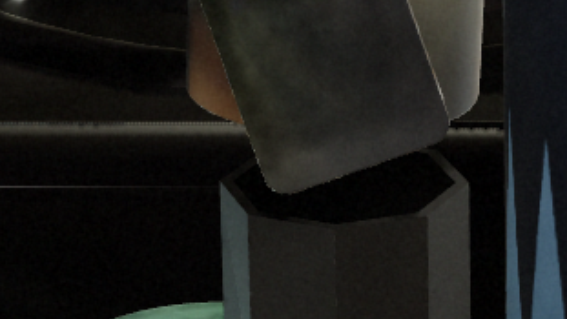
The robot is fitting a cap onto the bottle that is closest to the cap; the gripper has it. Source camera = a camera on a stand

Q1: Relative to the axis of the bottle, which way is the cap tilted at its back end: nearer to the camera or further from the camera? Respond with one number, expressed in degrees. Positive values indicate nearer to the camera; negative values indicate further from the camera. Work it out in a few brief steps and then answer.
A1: Leading end at (332, 92)
10 mm back along its center line: (336, 9)
If it were straight, that would be at (330, 10)
The difference has a component of 0.7 px further from the camera
At about 2.93 px/mm, that's 0.7 / 2.93 = 0.2 mm
Its back end leans asin(0.2 / 10) = 1° that way, so its leading end points nearer to the camera
Answer: -1

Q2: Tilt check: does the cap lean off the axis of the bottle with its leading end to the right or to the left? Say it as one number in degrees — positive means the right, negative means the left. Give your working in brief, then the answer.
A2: Leading end at (332, 92)
10 mm back along its center line: (336, 9)
If it were straight, that would be at (330, 10)
The difference has a component of 5.9 px to the right
At about 8.74 px/mm, that's 5.9 / 8.74 = 0.7 mm
Its back end leans asin(0.7 / 10) = 4° that way, so its leading end points to the left
Answer: -4

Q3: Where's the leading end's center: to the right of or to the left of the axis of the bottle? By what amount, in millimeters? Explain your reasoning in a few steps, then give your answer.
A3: Leading end at (332, 92), bottle at (342, 181)
Gap along the axis ≈ 7.9 mm
Pushed straight on, it lands at (333, 156)
Its miss has a component of 8.5 px to the left
Scale that way ≈ 8.7 px/mm
Offset = 8.5 / 8.7 = 1.0 mm
Answer: 1.0 mm left

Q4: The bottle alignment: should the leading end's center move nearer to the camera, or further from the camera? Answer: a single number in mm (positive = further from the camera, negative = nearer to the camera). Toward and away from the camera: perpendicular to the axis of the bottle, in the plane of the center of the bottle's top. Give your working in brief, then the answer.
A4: Leading end at (332, 92), bottle at (342, 181)
Gap along the axis ≈ 7.9 mm
Pushed straight on, it lands at (333, 156)
Its miss has a component of 25.6 px further from the camera
Scale that way ≈ 3.21 px/mm
Offset = 25.6 / 3.21 = 8.0 mm
Answer: -8.0

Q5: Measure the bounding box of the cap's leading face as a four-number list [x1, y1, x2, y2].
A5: [185, 45, 477, 142]

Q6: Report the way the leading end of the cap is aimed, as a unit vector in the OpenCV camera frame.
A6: [-0.06, 0.95, 0.30]
